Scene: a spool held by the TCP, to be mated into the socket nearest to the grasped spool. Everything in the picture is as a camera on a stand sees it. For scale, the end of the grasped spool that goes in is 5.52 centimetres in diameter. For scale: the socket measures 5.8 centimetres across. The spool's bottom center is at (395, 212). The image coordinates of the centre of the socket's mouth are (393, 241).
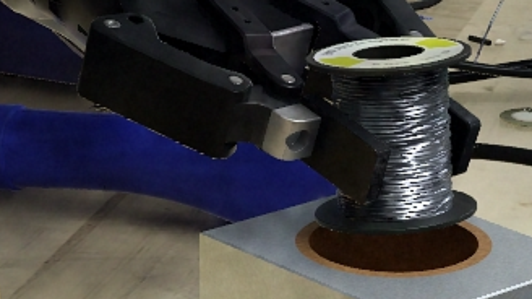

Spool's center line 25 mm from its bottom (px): (391, 140)
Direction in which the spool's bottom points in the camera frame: [0.07, 0.95, 0.29]
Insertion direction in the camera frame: [-0.01, 0.93, 0.37]
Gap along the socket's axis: 10.7 mm
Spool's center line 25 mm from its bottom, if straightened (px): (398, 142)
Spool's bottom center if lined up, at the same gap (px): (394, 212)
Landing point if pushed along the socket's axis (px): (395, 242)
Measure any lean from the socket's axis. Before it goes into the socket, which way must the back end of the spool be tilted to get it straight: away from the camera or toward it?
The back end must be tilted 4° toward the camera.
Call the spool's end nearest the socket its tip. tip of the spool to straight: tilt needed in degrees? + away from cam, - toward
+4°
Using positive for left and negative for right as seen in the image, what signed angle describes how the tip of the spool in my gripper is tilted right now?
-5°
